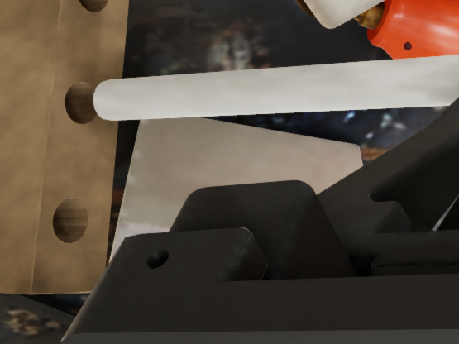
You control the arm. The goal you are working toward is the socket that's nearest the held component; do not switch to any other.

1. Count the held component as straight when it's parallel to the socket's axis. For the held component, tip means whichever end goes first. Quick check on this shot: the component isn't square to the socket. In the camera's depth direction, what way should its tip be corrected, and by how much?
Away from the camera, 4°
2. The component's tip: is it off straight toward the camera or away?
Toward, by 4°.
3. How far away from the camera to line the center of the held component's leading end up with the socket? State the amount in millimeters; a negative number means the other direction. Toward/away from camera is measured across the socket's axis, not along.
0.2
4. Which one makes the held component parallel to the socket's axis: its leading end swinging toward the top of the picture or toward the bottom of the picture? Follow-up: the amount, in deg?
down, 1°
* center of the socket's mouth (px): (82, 102)
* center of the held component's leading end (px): (107, 100)
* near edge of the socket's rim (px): (64, 104)
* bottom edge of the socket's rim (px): (83, 124)
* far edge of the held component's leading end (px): (121, 98)
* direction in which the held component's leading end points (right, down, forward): [-0.89, 0.08, 0.45]
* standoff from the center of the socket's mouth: 9.5 mm
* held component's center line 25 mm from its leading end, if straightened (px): (180, 93)
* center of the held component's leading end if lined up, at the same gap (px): (108, 100)
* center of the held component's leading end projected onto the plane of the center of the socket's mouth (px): (81, 102)
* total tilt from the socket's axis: 4°
